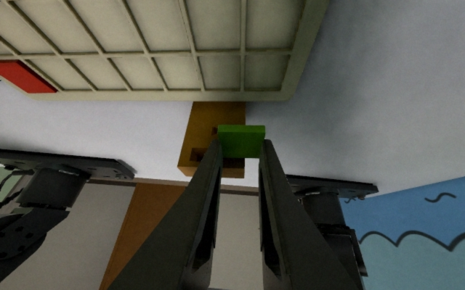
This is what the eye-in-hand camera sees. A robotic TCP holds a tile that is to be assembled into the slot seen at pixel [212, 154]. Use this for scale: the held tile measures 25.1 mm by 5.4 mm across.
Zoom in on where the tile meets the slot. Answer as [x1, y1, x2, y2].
[150, 70, 310, 230]
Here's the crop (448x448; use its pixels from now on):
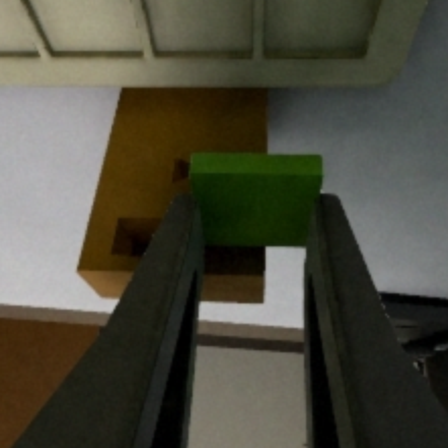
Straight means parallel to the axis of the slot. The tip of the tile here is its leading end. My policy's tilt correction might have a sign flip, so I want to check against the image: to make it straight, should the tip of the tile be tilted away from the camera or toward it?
The tip should be tilted away from the camera.
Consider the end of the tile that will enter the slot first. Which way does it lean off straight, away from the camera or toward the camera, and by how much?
Toward the camera, 7°
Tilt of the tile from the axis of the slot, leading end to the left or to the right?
Left
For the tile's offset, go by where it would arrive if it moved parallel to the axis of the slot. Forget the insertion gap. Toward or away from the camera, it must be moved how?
Away from the camera
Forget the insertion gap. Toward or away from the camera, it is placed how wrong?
Too much toward the camera
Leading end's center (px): (254, 237)
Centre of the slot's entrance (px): (174, 237)
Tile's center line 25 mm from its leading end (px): (256, 163)
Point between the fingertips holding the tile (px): (255, 206)
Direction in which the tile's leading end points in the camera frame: [0.03, 0.60, 0.80]
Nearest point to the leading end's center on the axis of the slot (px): (171, 229)
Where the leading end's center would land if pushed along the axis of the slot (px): (254, 244)
